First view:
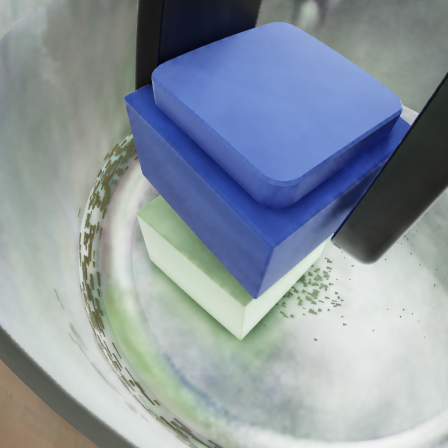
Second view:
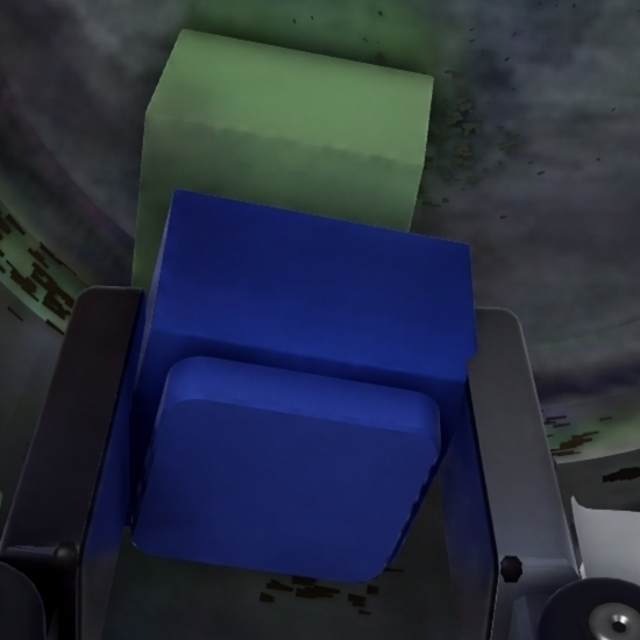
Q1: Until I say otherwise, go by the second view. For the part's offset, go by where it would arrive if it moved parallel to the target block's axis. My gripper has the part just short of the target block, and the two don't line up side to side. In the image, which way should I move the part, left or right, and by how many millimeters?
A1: Left, 4.3 mm
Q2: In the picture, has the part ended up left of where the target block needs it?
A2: No
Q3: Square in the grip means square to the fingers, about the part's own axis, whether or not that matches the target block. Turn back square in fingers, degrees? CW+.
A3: -10°
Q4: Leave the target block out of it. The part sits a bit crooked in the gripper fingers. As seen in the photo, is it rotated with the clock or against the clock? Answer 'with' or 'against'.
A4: with
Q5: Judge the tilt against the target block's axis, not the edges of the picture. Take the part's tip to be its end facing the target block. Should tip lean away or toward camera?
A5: away
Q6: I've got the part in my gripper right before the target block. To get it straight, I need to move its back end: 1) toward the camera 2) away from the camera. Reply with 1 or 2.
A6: 1
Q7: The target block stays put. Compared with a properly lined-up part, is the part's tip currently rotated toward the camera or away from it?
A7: The tip is rotated 6° toward the camera.
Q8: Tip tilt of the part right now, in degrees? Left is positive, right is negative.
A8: +6°
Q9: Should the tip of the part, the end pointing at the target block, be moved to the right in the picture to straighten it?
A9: Yes
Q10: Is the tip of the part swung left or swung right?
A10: It's swung left.
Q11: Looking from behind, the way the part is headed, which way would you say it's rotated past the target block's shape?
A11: Clockwise.
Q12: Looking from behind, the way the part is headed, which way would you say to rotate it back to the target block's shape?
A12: Counterclockwise.
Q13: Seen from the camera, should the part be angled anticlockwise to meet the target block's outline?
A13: Yes
